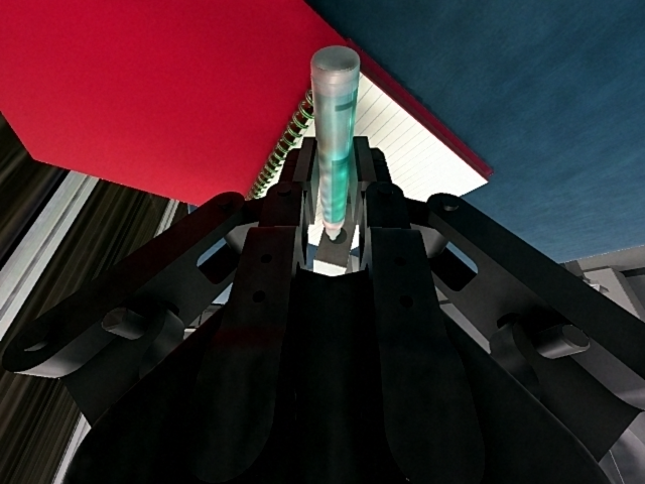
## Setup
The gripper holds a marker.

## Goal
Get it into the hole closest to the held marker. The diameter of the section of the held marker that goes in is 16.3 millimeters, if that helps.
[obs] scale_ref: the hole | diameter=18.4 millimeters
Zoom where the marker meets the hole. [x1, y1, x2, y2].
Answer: [290, 190, 400, 300]
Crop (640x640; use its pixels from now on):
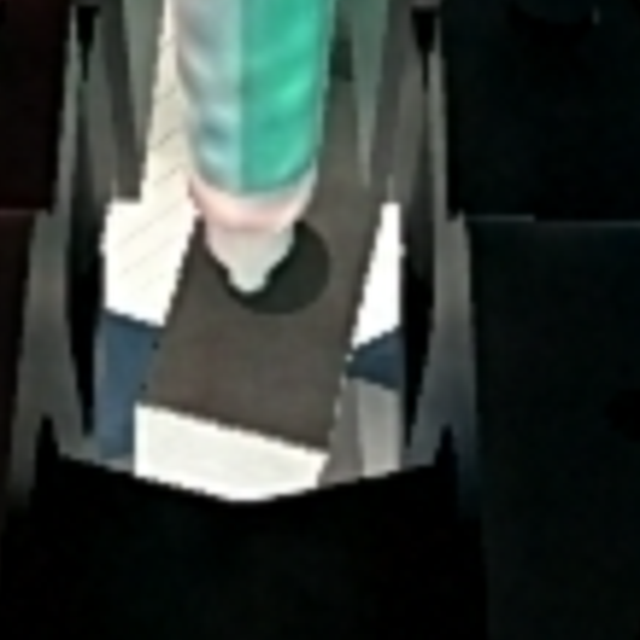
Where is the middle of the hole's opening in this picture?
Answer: (273, 263)
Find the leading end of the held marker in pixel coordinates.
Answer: (248, 292)
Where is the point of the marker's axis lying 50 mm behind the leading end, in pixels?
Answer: (251, 99)
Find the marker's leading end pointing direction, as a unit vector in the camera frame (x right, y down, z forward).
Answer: [0.04, 0.44, 0.90]
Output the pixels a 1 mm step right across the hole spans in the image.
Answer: 6.3
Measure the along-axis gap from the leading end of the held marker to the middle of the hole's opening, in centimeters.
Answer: 0.63 cm
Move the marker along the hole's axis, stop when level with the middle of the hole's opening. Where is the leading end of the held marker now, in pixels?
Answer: (245, 310)
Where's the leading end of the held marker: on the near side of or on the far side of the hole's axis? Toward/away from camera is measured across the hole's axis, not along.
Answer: Near side
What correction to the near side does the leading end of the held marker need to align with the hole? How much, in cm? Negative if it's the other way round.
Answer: -0.92
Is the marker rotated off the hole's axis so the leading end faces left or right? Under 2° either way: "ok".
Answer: Right
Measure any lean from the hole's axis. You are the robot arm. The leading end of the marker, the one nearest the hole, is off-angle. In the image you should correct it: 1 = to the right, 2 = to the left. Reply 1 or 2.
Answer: 2
